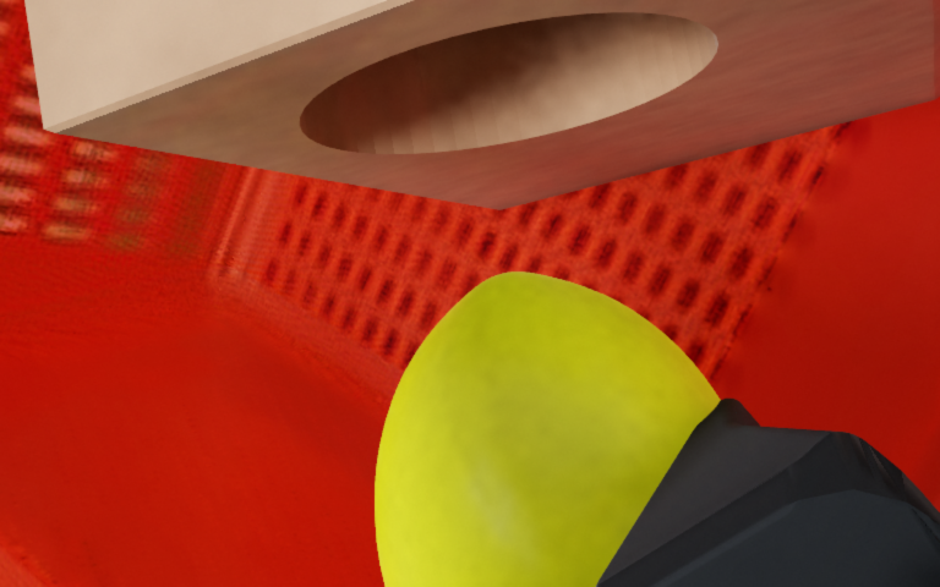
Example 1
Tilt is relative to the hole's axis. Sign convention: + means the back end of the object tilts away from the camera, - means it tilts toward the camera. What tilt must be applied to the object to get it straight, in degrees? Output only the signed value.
-17
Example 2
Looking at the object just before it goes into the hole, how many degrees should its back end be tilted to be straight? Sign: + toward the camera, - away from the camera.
+17°
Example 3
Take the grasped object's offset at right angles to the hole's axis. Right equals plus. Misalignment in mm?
-5 mm
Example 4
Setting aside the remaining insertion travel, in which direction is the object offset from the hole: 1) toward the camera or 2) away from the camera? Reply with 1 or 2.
1
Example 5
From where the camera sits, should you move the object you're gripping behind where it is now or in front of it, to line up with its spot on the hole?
Behind
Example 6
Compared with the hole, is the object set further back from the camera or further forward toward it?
Further forward
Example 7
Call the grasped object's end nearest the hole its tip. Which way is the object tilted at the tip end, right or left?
Left
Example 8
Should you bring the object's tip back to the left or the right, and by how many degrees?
The right, 4°
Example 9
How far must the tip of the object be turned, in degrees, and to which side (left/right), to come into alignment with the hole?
4 degrees, right
